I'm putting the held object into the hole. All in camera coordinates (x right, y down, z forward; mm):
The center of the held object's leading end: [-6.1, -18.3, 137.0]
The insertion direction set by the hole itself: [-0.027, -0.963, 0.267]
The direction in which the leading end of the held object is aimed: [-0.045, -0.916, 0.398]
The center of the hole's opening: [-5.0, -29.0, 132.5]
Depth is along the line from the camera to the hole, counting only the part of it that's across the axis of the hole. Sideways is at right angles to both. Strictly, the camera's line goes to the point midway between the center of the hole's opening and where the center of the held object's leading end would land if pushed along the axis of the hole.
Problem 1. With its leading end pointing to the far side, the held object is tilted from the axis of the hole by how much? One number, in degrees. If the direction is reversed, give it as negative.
8.0
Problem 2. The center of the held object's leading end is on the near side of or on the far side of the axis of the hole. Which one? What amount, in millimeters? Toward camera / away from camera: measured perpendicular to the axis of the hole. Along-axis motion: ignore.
7.2 mm to the far side
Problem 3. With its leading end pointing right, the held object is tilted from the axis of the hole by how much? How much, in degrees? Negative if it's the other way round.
-0.8
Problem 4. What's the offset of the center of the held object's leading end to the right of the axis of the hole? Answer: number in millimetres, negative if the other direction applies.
-1.1
